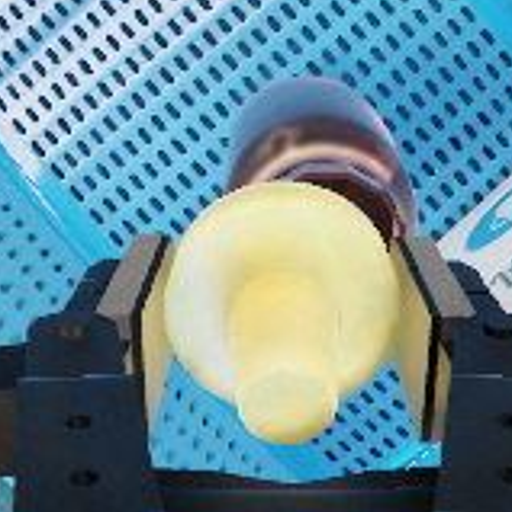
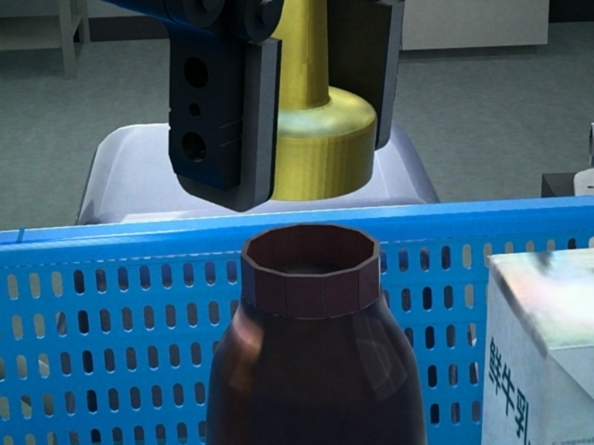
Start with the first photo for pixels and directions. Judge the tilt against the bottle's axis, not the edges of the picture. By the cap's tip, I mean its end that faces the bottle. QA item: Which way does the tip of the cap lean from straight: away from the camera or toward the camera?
The tip leans 5.0° toward the camera.
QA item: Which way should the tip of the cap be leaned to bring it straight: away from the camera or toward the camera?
The tip should be leaned 5.0° away from the camera.
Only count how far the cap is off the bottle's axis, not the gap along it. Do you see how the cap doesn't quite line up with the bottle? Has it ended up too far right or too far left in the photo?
It's ended up too far left.
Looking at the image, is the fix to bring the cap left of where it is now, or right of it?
The fix is to bring it right.
